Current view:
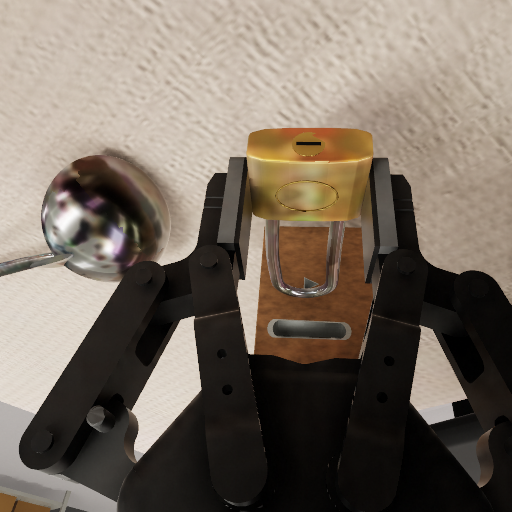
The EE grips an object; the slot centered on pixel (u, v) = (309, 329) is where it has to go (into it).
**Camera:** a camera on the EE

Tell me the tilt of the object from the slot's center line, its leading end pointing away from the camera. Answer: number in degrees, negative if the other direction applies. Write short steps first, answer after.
If it were straight, the object would be seen about 37° from end-on
It's seen about 28° from end-on
Its tail end leans 37 - 28 = 9° nearer to the camera, so its leading end points further from the camera
=> +9

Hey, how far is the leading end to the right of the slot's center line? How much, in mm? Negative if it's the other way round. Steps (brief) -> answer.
Leading end at (304,295), slot at (309,329)
Gap along the axis ≈ 12.3 mm
Pushed straight in, it lands at (303,310)
Its miss has a component of 6.4 px to the left
Scale that way ≈ 2.02 px/mm
Offset = 6.4 / 2.02 = 3.2 mm
=> -3.2

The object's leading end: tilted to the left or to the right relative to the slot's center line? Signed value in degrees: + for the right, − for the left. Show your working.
Leading end at (304,295)
50 mm back along its center line: (306,237)
If it were straight, that would be at (307,222)
The difference has a component of 0.3 px to the left
At about 2.5 px/mm, that's 0.3 / 2.5 = 0.1 mm
Its tail end leans asin(0.1 / 50) = 0° that way
=> 0

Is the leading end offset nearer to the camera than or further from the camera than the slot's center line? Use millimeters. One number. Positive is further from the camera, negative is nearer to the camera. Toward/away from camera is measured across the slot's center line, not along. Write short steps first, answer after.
Leading end at (304,295), slot at (309,329)
Gap along the axis ≈ 12.3 mm
Pushed straight in, it lands at (303,310)
Its miss has a component of 18.4 px further from the camera
Scale that way ≈ 1.68 px/mm
Offset = 18.4 / 1.68 = 11.0 mm
=> +11.0

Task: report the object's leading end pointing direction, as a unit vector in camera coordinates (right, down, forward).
[0.07, 0.54, 0.84]

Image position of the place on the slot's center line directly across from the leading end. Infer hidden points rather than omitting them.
(310,314)
